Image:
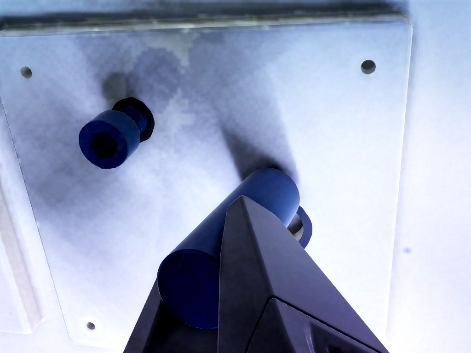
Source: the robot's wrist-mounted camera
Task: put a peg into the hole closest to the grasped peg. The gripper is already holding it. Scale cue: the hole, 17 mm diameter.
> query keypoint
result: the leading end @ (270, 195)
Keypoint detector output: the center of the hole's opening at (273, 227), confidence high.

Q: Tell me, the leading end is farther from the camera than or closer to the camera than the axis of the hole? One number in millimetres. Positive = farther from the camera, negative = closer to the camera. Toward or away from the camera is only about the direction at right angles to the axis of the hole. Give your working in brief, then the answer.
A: Leading end at (270, 195), hole at (273, 227)
Gap along the axis ≈ 3.6 mm
Pushed straight in, it lands at (272, 189)
Its miss has a component of 36.5 px closer to the camera
Scale that way ≈ 3.08 px/mm
Offset = 36.5 / 3.08 = 11.9 mm
Final answer: -11.9
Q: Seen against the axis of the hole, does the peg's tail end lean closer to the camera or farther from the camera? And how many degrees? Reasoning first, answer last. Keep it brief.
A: Leading end at (270, 195)
30 mm back along its center line: (231, 244)
If it were straight, that would be at (250, 262)
The difference has a component of 10.7 px closer to the camera
At about 3.8 px/mm, that's 10.7 / 3.8 = 2.8 mm
Its tail end leans asin(2.8 / 30) = 5° that way, so its leading end points farther from the camera
Final answer: closer, 5°
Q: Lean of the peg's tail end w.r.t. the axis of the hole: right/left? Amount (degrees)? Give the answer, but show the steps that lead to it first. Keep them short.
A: Leading end at (270, 195)
30 mm back along its center line: (231, 244)
If it were straight, that would be at (250, 262)
The difference has a component of 22.9 px left
At about 4.71 px/mm, that's 22.9 / 4.71 = 4.9 mm
Its tail end leans asin(4.9 / 30) = 9° that way, so its leading end points right
Final answer: left, 9°
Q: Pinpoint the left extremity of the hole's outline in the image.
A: (243, 219)
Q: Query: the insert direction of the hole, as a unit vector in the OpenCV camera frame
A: [0.21, -0.44, 0.87]
